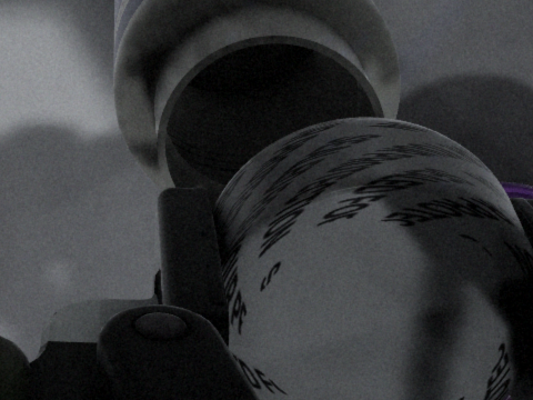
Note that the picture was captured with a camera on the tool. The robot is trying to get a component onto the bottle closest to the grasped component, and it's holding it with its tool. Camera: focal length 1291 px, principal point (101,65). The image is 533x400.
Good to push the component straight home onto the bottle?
No. Swing the component's rear end 3° right and 6° toward the camera, pivoting on its leading end. Shift the component 6.5 mm left and 5.5 mm toward the camera. Then guide it straight on.
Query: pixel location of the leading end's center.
(354,247)
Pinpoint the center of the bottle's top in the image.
(271,143)
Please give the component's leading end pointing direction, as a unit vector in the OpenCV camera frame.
[0.03, -0.44, 0.90]
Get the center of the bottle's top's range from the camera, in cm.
19.1 cm
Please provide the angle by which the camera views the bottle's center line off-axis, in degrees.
24°
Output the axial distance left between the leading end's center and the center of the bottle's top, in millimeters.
26.3 mm
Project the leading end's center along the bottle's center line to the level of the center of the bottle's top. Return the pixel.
(324,163)
